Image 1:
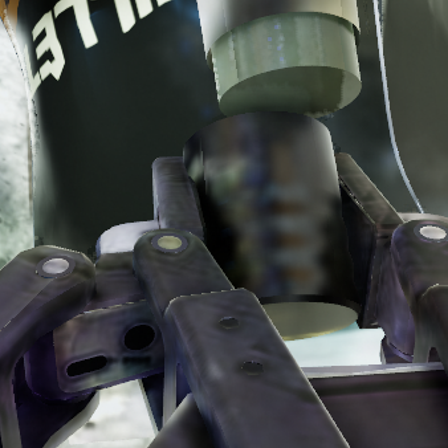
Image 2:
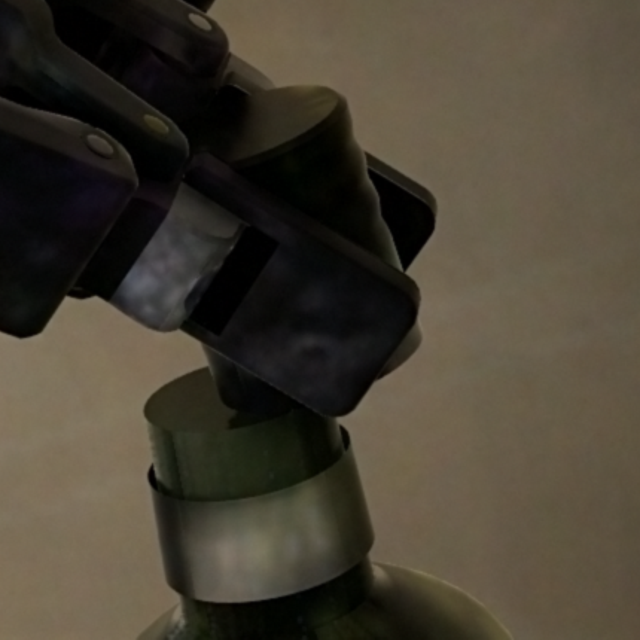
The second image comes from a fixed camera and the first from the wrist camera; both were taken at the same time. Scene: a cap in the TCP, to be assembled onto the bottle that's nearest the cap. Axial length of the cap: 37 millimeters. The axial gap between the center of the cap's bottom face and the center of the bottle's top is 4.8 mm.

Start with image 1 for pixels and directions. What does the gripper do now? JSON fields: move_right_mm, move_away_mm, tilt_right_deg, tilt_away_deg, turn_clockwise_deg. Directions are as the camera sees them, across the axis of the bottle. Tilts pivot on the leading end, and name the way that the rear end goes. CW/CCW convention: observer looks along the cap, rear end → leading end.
{"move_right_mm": 7.9, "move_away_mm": -12.8, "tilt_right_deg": 0, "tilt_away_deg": 7, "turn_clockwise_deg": 0}
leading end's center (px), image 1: [255, 148]
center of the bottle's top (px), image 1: [289, 98]
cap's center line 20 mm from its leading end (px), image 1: [267, 237]
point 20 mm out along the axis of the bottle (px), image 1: [303, 195]
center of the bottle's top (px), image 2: [235, 393]
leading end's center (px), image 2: [320, 362]
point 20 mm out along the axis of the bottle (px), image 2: [208, 266]
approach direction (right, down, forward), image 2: [0.20, 0.92, 0.33]
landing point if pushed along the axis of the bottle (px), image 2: [327, 393]
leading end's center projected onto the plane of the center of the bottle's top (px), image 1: [253, 127]
